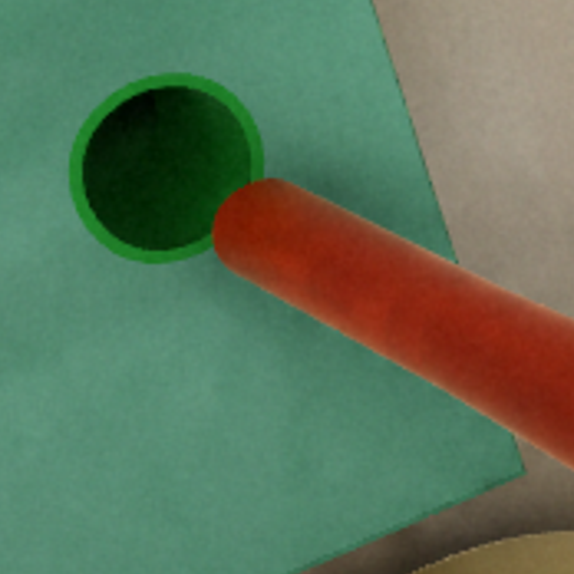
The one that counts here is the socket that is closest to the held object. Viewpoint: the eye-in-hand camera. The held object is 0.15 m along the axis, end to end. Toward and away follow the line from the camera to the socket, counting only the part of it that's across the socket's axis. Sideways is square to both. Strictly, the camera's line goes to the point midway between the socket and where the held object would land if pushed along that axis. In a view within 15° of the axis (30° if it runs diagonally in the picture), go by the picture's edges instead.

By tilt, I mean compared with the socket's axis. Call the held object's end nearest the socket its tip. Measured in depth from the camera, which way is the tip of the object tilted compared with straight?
Toward the camera
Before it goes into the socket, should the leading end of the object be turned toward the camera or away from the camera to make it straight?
away
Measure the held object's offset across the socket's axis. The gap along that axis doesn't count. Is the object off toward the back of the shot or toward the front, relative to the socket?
Toward the back
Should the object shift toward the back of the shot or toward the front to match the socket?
Toward the front
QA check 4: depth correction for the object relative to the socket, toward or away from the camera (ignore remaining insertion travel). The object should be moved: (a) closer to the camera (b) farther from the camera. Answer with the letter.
a
